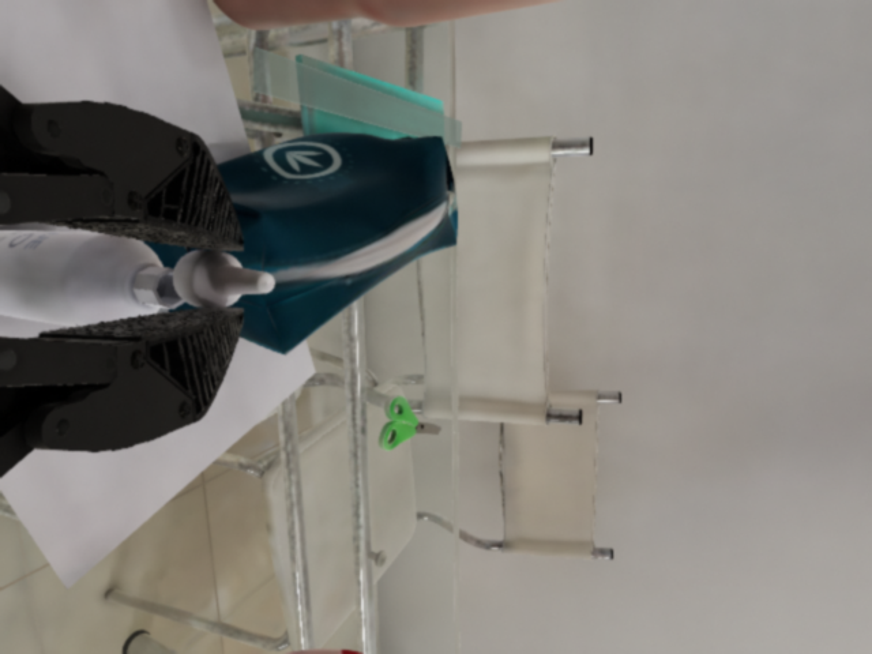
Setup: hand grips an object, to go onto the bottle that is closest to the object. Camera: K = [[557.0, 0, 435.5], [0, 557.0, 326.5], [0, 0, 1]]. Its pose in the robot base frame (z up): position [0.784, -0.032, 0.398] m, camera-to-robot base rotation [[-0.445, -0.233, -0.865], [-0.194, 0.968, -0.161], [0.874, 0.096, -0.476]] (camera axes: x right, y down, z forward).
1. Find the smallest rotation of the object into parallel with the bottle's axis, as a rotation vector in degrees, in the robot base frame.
[3, -13, 0]

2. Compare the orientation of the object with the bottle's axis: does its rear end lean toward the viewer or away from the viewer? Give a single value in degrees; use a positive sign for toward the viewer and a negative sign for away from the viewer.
+13

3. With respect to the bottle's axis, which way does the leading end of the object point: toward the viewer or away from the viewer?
away

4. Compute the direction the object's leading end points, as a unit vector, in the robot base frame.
[-0.22, -0.05, -0.97]

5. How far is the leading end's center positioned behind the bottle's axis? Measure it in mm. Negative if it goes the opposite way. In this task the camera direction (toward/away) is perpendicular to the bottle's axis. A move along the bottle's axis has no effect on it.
-0.5
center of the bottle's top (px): (171, 288)
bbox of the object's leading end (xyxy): [171, 250, 227, 306]
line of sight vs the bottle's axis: 36 degrees
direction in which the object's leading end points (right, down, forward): [-0.74, -0.09, 0.66]
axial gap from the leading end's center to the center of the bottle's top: 15.3 mm
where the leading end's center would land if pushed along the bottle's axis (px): (171, 276)
